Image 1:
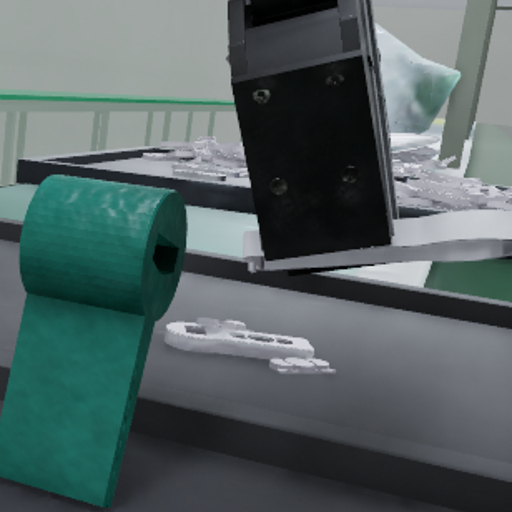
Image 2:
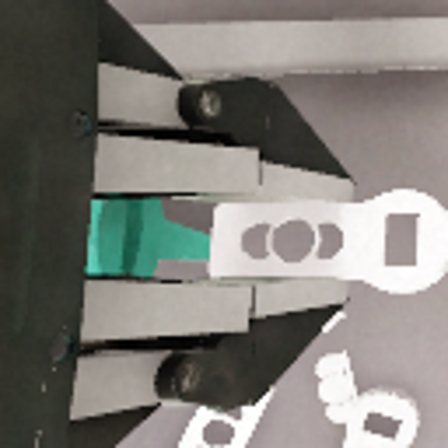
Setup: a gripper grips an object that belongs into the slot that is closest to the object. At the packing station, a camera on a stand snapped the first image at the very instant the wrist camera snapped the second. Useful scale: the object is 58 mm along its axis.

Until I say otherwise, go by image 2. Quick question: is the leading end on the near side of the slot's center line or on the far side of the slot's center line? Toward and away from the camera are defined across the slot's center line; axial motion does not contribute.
Near side
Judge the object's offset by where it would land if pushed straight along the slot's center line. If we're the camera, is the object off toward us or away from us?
toward us
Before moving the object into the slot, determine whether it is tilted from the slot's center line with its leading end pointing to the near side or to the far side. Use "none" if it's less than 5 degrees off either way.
Far side
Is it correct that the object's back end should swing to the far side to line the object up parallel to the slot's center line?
Yes
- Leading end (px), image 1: (249, 255)
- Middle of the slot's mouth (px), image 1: (165, 257)
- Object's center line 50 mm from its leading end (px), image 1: (487, 239)
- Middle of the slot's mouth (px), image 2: (133, 232)
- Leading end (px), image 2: (220, 242)
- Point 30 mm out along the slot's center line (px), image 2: (266, 233)
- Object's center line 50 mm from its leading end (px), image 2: (422, 241)
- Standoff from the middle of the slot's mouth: 2.1 cm
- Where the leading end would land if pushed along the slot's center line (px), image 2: (125, 241)
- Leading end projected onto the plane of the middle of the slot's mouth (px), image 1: (165, 242)
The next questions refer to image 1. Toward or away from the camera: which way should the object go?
Away from the camera
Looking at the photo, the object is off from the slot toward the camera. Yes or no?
Yes
